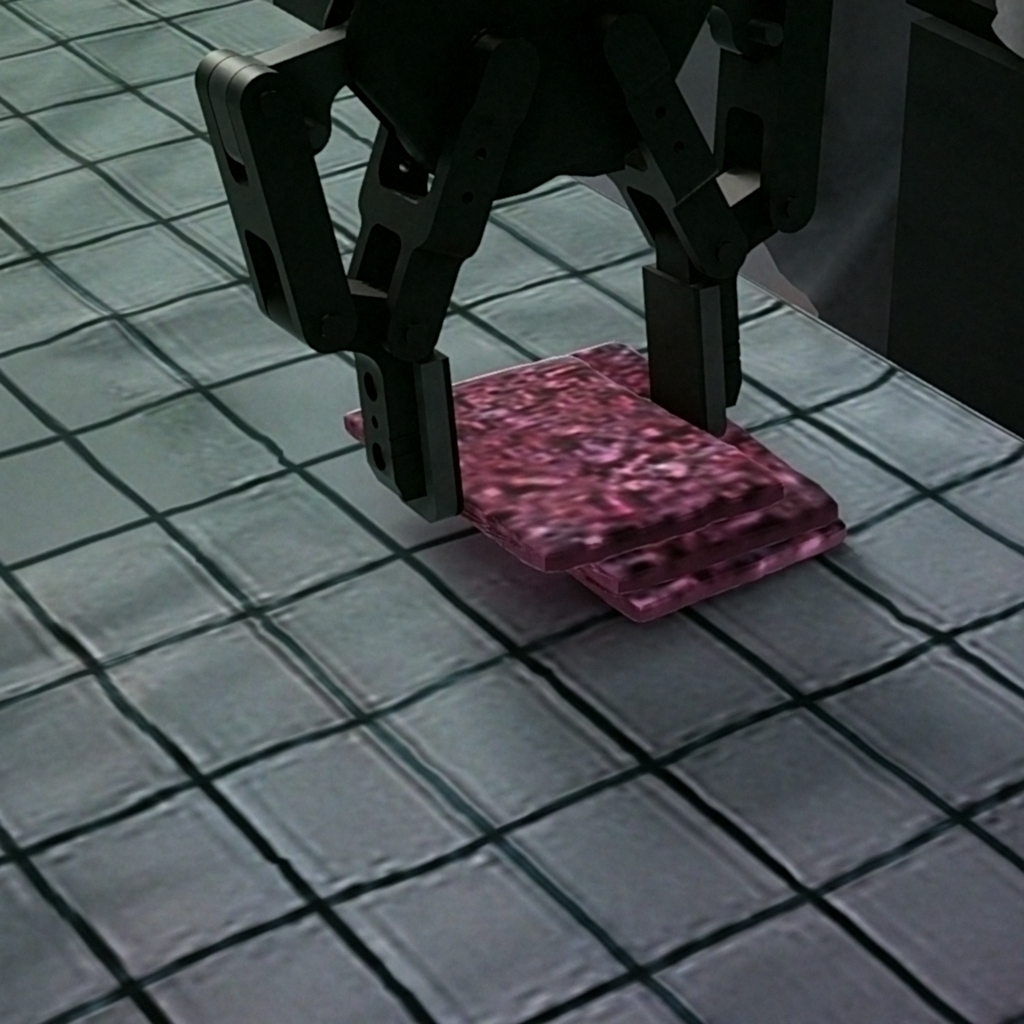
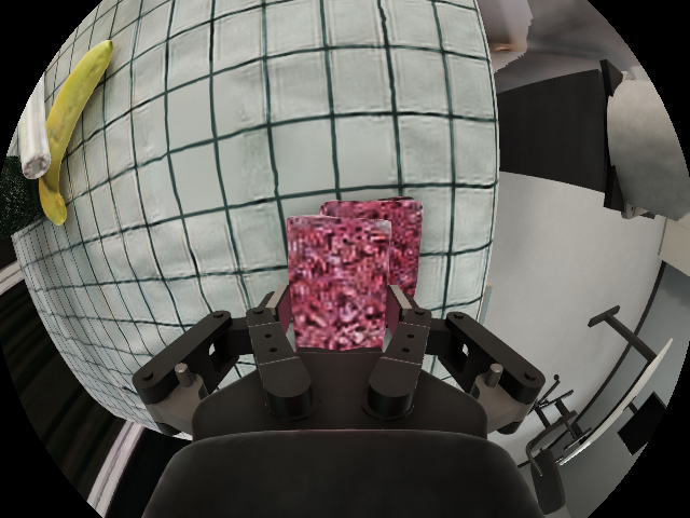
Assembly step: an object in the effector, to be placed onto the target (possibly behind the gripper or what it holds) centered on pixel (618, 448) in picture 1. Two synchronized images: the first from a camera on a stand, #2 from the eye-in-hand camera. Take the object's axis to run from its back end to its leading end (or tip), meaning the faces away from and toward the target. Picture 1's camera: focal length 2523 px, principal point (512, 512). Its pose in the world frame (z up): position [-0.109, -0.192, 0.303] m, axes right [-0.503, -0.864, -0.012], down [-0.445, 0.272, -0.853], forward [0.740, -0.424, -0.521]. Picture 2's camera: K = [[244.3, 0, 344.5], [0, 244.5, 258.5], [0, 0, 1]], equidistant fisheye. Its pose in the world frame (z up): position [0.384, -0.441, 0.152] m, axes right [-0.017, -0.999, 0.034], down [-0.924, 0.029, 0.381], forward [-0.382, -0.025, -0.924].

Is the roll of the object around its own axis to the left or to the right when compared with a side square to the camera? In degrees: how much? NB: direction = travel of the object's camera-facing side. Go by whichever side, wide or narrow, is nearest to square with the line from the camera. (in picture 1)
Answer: Right, 27.3°

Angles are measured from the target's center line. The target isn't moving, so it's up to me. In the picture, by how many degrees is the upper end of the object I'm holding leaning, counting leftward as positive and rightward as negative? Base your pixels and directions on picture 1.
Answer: 4.4°

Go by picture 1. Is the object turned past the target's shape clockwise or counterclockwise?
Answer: clockwise

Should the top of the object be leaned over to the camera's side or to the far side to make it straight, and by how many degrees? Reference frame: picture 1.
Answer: To the camera's side, 6.7 degrees.

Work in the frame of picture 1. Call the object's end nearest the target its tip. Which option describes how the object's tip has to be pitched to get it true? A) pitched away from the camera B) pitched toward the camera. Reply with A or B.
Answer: A

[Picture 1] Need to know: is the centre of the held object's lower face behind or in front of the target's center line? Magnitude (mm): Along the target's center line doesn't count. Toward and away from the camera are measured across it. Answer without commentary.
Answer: In front, 20.9 mm

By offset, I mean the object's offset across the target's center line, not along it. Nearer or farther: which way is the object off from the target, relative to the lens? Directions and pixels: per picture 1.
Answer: Nearer
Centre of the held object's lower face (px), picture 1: (556, 465)
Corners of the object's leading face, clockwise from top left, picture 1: (338, 432), (566, 368), (798, 502), (545, 583)
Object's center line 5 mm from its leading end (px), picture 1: (554, 445)
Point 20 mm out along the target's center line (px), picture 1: (619, 371)
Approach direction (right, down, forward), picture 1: [0.01, 0.85, 0.52]
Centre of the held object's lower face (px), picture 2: (338, 294)
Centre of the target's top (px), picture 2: (373, 273)
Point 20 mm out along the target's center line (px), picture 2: (378, 288)
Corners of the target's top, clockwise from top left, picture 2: (322, 201), (424, 201), (410, 327), (329, 331)
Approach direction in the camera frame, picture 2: [-0.03, -0.38, 0.92]
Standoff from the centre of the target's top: 7.5 mm
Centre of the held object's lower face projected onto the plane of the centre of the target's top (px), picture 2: (338, 288)
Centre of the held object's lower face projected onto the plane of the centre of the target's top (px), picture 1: (556, 495)

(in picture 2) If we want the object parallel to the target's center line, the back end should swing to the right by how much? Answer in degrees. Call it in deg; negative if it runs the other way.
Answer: -0.9
